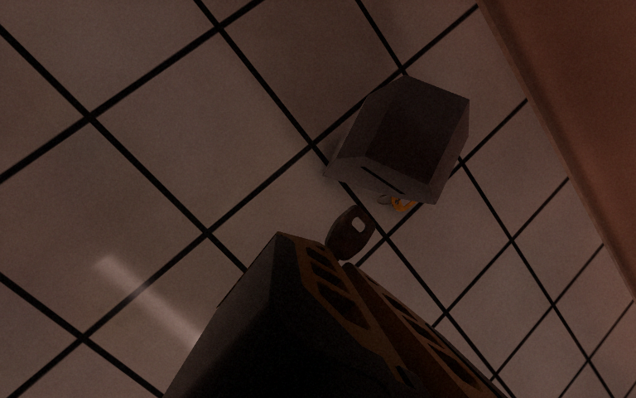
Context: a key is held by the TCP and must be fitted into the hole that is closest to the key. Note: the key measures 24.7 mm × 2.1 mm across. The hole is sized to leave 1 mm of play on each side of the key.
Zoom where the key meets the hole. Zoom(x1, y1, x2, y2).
zoom(270, 110, 440, 280)
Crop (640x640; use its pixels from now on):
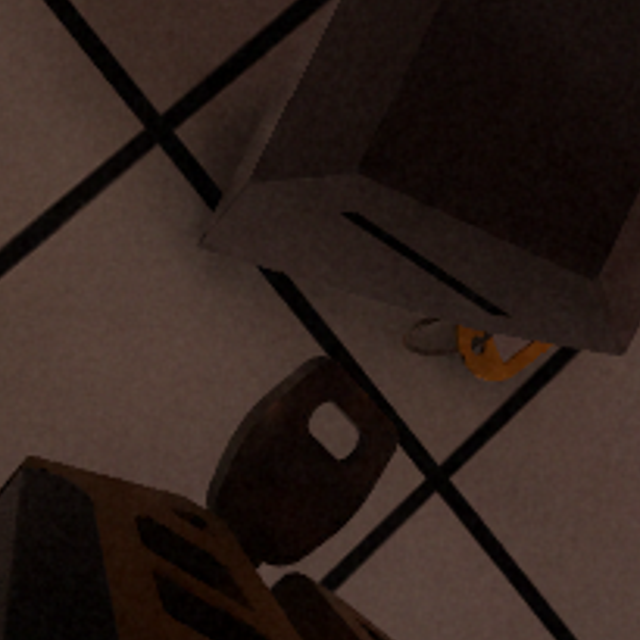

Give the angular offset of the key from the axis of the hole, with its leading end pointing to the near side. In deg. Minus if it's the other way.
-3.8

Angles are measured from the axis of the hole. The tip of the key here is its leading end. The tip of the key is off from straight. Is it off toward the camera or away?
away

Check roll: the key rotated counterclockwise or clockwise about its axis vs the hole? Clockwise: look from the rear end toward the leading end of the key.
Clockwise

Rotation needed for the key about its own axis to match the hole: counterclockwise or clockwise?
Counterclockwise

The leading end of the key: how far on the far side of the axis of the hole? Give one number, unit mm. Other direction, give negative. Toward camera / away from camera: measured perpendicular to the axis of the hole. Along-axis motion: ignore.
-0.4

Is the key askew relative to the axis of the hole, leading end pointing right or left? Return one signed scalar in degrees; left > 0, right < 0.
-12.4

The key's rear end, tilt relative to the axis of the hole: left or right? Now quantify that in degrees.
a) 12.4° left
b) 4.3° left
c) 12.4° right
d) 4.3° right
a

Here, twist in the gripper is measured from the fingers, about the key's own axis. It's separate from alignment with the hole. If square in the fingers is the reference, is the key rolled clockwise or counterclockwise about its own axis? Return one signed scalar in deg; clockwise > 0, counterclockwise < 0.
25.2
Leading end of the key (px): (365, 394)
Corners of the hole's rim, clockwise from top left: (338, 212), (357, 212), (513, 317), (490, 314)
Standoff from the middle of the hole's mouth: 17.4 mm
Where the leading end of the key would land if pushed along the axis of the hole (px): (429, 266)
